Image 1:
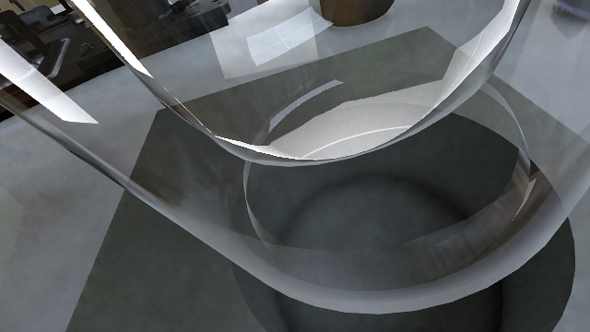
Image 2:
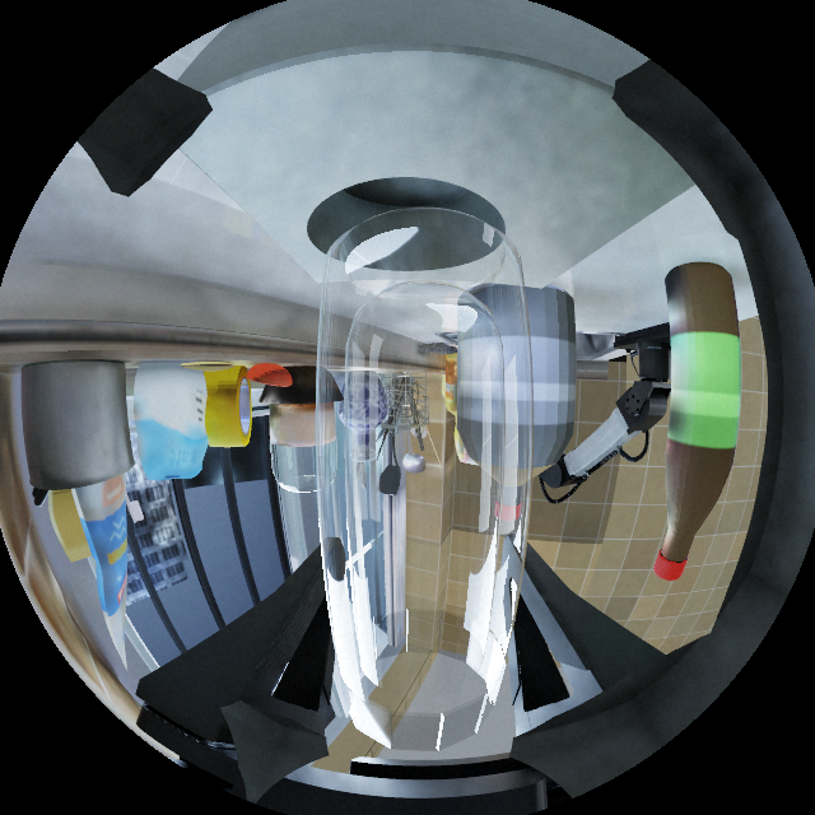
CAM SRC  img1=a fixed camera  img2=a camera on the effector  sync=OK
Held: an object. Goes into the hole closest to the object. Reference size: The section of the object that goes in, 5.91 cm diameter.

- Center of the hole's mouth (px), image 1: [369, 195]
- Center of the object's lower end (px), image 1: [360, 151]
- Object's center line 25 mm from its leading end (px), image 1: [322, 27]
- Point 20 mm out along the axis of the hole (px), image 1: [363, 121]
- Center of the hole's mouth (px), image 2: [406, 237]
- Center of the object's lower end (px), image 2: [422, 259]
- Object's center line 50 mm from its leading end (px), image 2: [424, 422]
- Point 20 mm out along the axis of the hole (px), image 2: [405, 294]
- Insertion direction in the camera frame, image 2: [0.01, -1.00, -0.09]
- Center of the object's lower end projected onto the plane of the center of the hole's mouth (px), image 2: [422, 237]
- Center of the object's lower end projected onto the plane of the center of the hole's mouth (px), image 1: [362, 176]

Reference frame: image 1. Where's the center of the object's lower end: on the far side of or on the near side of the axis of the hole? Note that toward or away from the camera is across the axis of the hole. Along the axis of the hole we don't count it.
Far side

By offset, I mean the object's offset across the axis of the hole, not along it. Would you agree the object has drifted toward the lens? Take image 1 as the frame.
No

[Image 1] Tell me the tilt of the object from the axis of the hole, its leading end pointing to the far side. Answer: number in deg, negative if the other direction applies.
1

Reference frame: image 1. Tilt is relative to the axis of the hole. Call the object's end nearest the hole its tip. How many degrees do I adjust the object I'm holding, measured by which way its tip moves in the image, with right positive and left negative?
-7°

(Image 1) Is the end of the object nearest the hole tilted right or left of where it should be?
right
